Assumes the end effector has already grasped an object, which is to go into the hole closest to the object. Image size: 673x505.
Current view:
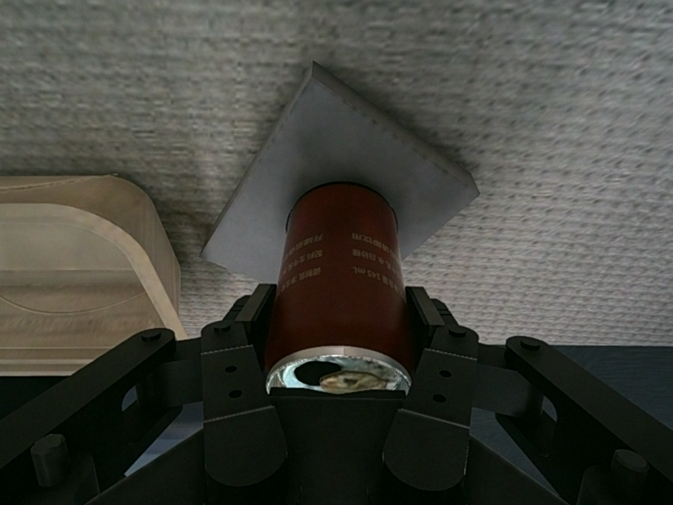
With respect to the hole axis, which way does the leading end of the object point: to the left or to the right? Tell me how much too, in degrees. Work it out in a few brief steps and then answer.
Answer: Leading end at (342, 225)
50 mm back along its center line: (340, 304)
If it were straight, that would be at (343, 305)
The difference has a component of 3.2 px to the left
At about 2.48 px/mm, that's 3.2 / 2.48 = 1.3 mm
Its tail end leans asin(1.3 / 50) = 1° that way, so its leading end points to the right
So: right, 1°
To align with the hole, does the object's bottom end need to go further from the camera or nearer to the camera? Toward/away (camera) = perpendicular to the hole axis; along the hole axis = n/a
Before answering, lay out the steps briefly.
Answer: Leading end at (342, 225), hole at (342, 232)
Gap along the axis ≈ 1.2 mm
Pushed straight in, it lands at (342, 223)
Its miss has a component of 8.4 px nearer to the camera
Scale that way ≈ 1.5 px/mm
Offset = 8.4 / 1.5 = 5.6 mm
So: further
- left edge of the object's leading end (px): (289, 225)
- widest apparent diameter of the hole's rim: 113 px
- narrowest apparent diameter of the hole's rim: 84 px
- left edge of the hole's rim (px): (286, 233)
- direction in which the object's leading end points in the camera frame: [0.02, -0.69, 0.72]
